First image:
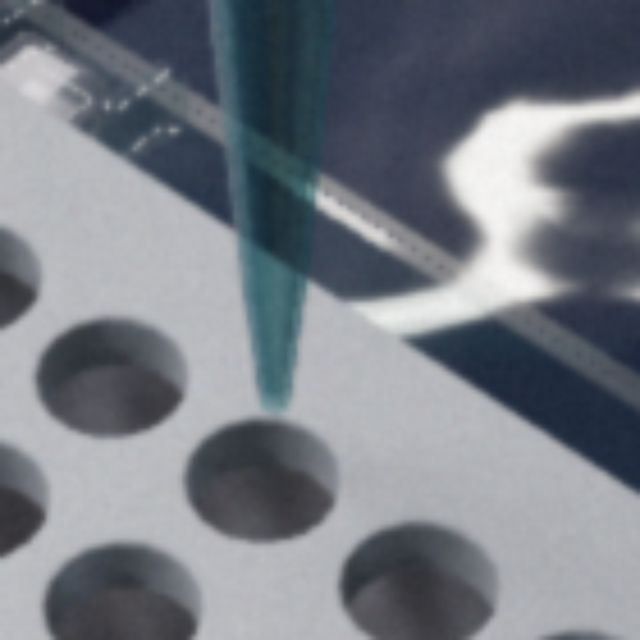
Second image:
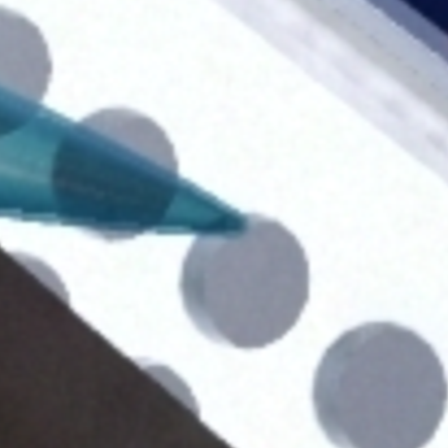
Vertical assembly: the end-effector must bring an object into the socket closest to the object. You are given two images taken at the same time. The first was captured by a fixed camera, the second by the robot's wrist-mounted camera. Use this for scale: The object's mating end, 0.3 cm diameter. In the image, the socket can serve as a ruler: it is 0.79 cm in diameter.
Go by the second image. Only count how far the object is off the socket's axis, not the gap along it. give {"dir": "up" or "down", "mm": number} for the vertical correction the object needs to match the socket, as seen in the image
{"dir": "down", "mm": 3.1}

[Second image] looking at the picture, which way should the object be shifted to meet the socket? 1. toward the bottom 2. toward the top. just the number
1

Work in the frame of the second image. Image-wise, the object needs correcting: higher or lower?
Lower
